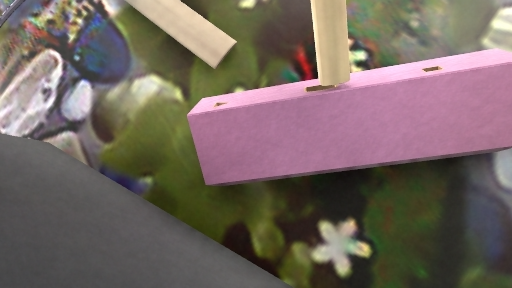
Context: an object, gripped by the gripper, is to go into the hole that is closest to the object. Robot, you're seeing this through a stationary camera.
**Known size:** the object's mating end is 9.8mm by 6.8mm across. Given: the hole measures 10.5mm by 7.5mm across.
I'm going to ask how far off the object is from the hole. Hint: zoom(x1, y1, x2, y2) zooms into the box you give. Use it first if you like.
zoom(280, 0, 420, 140)
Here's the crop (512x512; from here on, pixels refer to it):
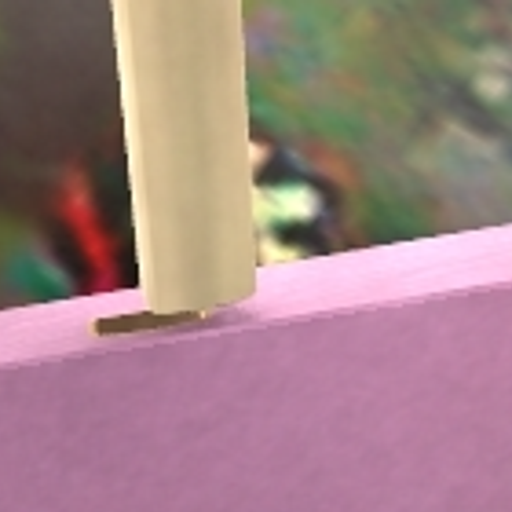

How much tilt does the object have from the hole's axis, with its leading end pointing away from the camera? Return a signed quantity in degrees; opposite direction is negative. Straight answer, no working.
+11

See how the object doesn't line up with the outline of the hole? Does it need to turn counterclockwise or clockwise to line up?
clockwise
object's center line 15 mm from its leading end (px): (186, 137)
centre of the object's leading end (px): (200, 300)
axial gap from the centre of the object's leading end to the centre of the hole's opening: 2.1 mm
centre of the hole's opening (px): (148, 319)
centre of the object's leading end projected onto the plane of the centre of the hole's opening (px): (203, 323)

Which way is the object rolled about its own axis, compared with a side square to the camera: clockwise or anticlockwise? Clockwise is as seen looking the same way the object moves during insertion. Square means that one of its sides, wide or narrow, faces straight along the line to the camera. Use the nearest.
anticlockwise
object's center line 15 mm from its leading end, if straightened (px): (179, 131)

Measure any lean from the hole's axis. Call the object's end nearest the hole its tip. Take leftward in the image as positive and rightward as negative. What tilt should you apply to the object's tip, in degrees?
-2°

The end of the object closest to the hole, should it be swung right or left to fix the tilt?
It should be swung right.
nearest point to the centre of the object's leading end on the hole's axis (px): (145, 298)
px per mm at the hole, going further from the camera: 2.5
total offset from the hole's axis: 6.6 mm
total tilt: 11°
